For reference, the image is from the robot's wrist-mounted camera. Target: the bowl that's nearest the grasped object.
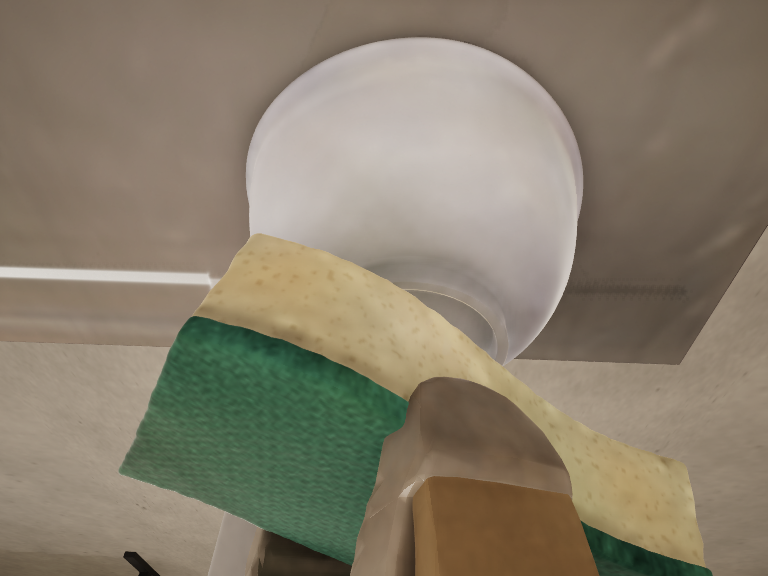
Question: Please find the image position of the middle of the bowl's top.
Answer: (406, 351)
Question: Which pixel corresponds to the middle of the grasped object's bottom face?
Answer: (404, 412)
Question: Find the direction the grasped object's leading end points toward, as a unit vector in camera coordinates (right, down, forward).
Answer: [0.22, -0.67, 0.71]
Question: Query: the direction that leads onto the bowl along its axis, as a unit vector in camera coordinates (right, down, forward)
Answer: [0.06, -0.70, 0.71]
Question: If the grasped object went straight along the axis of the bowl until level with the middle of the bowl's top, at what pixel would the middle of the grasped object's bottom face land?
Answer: (406, 342)
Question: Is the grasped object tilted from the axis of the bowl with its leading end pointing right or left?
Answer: right
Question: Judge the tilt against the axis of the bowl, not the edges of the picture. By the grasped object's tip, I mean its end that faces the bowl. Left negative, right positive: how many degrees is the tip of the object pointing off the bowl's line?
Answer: 9.0°
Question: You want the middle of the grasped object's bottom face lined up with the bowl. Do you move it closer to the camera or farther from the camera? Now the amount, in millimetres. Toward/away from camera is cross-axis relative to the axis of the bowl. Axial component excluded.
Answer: 4.2 mm farther
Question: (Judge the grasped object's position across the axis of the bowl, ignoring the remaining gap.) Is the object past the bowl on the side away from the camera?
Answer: No
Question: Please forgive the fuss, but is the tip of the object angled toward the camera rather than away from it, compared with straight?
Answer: No
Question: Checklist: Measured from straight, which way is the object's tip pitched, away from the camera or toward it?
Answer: The tip is pitched 1.5° away from the camera.
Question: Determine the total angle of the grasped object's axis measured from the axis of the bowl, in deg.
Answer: 9.1
